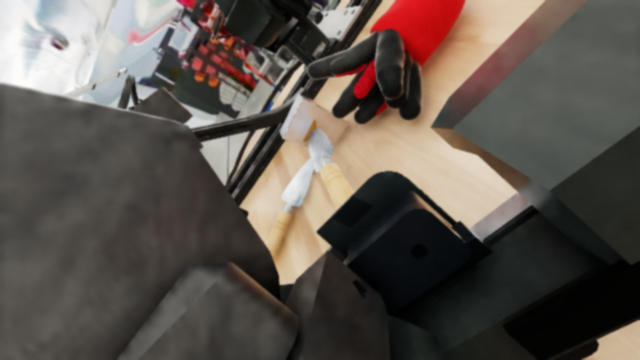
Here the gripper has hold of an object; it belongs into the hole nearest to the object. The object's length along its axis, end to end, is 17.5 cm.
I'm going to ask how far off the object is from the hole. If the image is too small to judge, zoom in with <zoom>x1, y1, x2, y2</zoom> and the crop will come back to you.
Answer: <zoom>270, 90, 370, 190</zoom>
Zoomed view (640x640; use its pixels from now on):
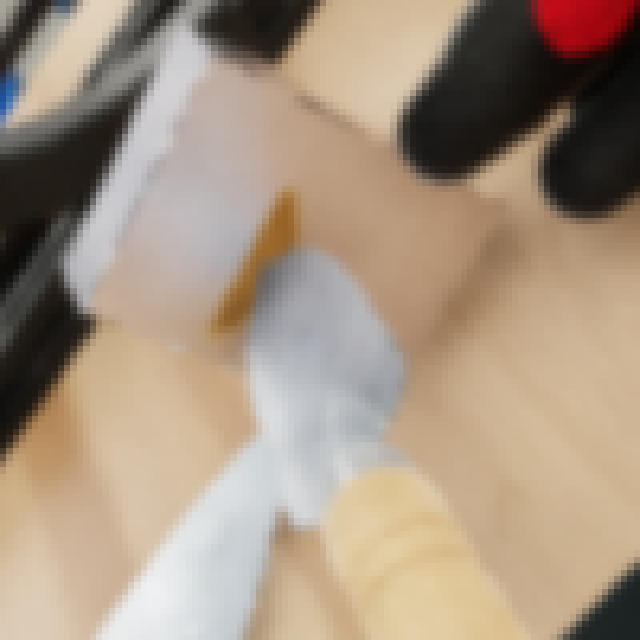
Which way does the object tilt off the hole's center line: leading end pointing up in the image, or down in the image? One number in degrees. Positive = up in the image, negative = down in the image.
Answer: 0
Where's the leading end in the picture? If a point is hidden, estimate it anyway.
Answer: x=262, y=267
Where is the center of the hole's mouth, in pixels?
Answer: x=264, y=270
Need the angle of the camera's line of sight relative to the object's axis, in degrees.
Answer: 27 deg
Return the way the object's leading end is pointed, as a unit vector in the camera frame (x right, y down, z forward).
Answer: [-0.25, -0.58, 0.78]
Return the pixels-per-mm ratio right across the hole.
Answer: 5.3
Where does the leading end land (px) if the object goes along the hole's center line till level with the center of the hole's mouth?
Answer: x=259, y=263
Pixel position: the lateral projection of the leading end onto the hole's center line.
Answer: x=267, y=274
